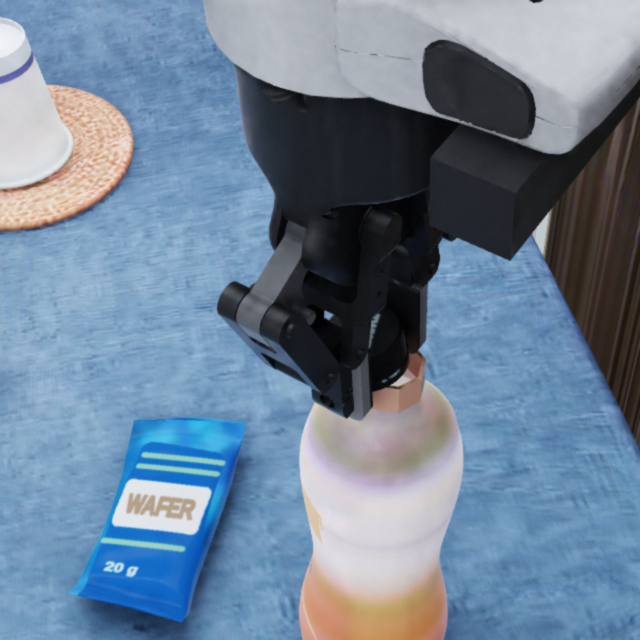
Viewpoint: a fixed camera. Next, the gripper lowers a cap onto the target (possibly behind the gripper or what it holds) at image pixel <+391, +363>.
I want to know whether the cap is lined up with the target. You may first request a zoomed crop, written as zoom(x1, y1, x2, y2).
zoom(230, 250, 450, 470)
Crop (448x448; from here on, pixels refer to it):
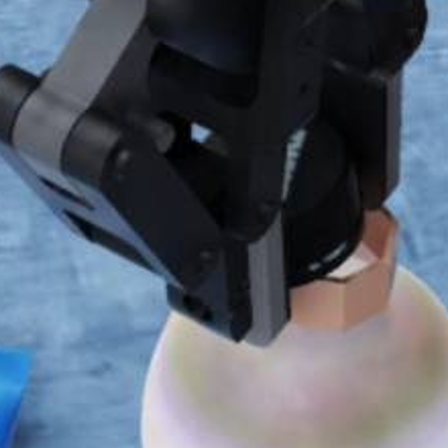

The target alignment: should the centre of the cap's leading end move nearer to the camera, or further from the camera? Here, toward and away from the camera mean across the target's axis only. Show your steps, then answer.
Lower end at (280, 226), target at (328, 231)
Gap along the axis ≈ 3.7 mm
Pushed straight on, it lands at (280, 240)
Its miss has a component of 10.0 px nearer to the camera
Scale that way ≈ 3.86 px/mm
Offset = 10.0 / 3.86 = 2.6 mm
Answer: Further

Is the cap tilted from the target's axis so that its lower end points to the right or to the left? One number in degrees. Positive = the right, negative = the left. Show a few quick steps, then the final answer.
Lower end at (280, 226)
10 mm back along its center line: (271, 190)
If it were straight, that would be at (281, 190)
The difference has a component of 9.3 px to the left
At about 5.35 px/mm, that's 9.3 / 5.35 = 1.7 mm
Its upper end leans asin(1.7 / 10) = 10° that way, so its lower end points to the right
Answer: +10

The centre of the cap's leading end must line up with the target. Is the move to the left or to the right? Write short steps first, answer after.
Lower end at (280, 226), target at (328, 231)
Gap along the axis ≈ 3.7 mm
Pushed straight on, it lands at (280, 240)
Its miss has a component of 48.1 px to the left
Scale that way ≈ 5.24 px/mm
Offset = 48.1 / 5.24 = 9.2 mm
Answer: Right
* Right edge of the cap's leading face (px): (366, 218)
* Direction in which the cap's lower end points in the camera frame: [0.19, 0.71, 0.68]
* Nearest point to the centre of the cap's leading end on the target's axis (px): (329, 217)
